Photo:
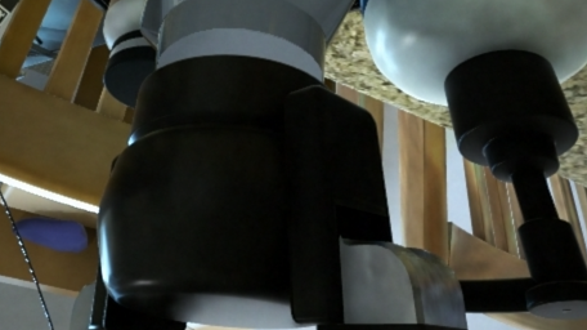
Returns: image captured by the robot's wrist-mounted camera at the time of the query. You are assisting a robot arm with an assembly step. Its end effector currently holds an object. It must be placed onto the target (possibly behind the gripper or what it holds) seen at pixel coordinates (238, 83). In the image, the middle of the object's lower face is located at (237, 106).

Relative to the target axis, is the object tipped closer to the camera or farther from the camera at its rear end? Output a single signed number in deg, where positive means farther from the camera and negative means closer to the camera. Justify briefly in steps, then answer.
Leading end at (237, 106)
30 mm back along its center line: (226, 241)
If it were straight, that would be at (226, 238)
The difference has a component of 3.4 px farther from the camera
At about 1.67 px/mm, that's 3.4 / 1.67 = 2.0 mm
Its rear end leans asin(2.0 / 30) = 4° that way, so its leading end points closer to the camera
Answer: +4
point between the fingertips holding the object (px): (233, 122)
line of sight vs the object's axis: 63 deg
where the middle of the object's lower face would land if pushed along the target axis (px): (239, 83)
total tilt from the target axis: 4 deg
